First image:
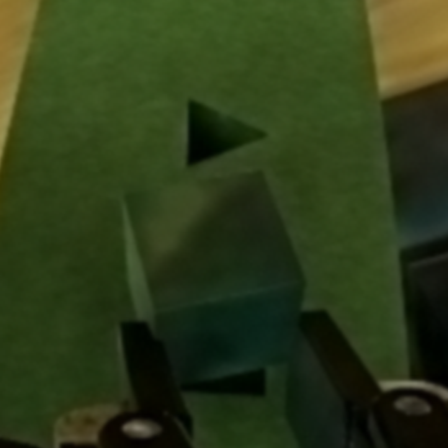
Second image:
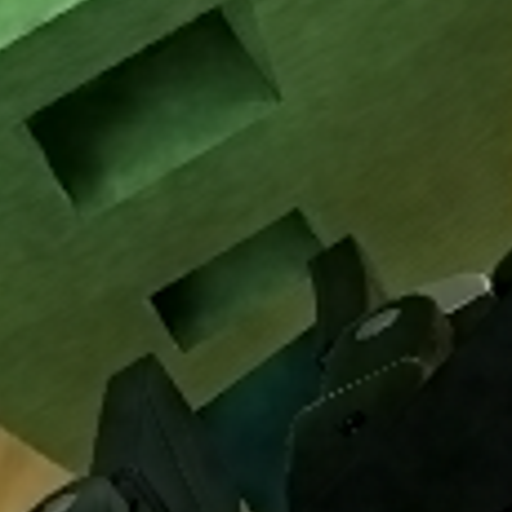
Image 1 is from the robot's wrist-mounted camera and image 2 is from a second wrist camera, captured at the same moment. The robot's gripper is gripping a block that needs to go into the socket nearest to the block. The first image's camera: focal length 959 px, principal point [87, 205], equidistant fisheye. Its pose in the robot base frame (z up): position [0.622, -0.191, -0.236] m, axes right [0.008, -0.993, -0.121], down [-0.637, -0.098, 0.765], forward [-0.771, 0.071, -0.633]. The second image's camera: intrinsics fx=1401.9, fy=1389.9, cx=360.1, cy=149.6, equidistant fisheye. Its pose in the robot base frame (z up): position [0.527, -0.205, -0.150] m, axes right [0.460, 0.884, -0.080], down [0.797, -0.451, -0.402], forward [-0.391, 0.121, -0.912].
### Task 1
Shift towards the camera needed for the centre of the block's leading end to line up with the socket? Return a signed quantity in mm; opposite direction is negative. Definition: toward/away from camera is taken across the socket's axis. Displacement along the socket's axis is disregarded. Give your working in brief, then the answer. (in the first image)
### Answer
The first image: leading end at [207, 320], socket at [205, 334]
The second image: leading end at [299, 367], socket at [243, 280]
Let g be the gap along the axis, d the offset away from the first image's camera, and s the offset to the right in the first image
s ≈ 0.2 mm
In the first image it looks 2.6 mm out along the axis: 0.54 g + 0.84 d = 2.6
In the second image it looks 14.2 mm out along the axis: 0.94 g + 0.35 d - 0.01 s = 14.2
Solving: g = 18.3 mm, d = -8.7 mm
=> -8.7

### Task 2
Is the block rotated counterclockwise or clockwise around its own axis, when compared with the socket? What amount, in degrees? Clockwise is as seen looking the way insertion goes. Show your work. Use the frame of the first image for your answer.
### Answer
Across its leading end, its midline runs from [141, 333] to [271, 307]
Matched to the socket, that would run from [139, 317] to [274, 323]
So it's rolled about 17° counterclockwise
=> 17° counterclockwise

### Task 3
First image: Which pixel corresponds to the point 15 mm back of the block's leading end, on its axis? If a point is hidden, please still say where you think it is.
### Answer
[209, 272]

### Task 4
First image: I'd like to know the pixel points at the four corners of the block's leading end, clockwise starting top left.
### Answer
[127, 280], [253, 255], [291, 362], [156, 391]

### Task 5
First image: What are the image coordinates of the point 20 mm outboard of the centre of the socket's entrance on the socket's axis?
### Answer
[208, 277]

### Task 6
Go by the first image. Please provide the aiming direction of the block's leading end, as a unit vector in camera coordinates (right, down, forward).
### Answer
[0.07, 0.65, 0.76]

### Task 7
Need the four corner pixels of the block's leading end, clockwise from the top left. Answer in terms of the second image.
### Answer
[189, 414], [340, 302], [399, 324], [263, 423]

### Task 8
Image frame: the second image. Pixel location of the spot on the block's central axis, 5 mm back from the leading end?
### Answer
[318, 397]

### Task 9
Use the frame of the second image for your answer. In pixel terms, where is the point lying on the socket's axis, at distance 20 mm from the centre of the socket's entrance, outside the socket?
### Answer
[314, 391]

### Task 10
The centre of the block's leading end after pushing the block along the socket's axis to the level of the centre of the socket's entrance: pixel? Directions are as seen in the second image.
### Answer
[232, 262]

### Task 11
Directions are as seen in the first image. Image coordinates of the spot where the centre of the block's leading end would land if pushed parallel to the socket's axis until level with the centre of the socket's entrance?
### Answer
[204, 370]
